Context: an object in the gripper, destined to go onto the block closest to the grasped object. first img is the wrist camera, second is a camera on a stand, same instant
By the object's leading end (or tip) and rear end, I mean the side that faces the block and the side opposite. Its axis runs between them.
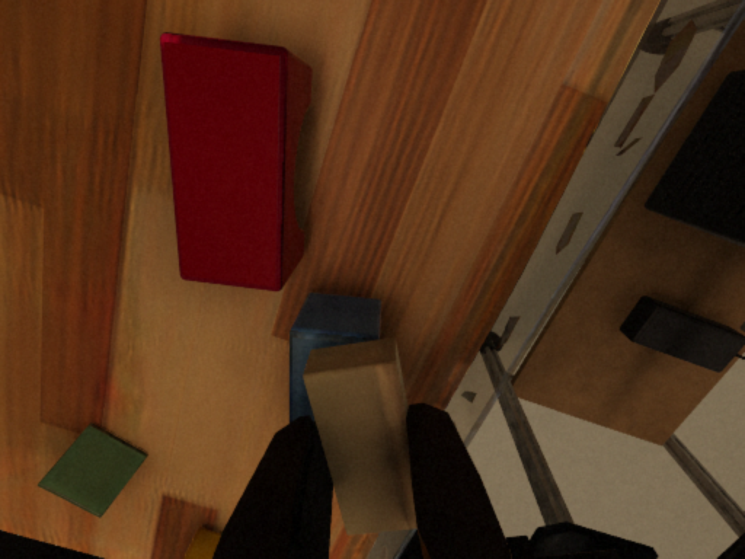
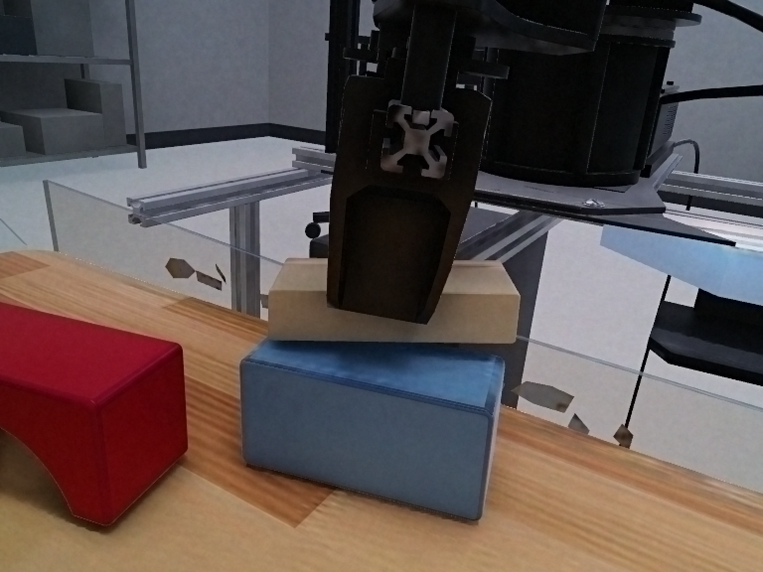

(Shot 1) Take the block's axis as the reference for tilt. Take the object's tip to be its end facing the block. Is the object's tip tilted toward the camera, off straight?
No.

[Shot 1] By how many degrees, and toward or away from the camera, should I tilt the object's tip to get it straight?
4 degrees, toward the camera.

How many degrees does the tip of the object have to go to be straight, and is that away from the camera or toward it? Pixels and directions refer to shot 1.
4°, toward the camera

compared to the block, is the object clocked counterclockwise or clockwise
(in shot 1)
counterclockwise

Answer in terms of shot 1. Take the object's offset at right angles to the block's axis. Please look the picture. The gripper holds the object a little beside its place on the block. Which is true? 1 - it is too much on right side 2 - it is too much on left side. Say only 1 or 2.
1

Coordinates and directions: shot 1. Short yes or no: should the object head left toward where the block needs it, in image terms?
Yes

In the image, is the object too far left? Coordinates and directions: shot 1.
No
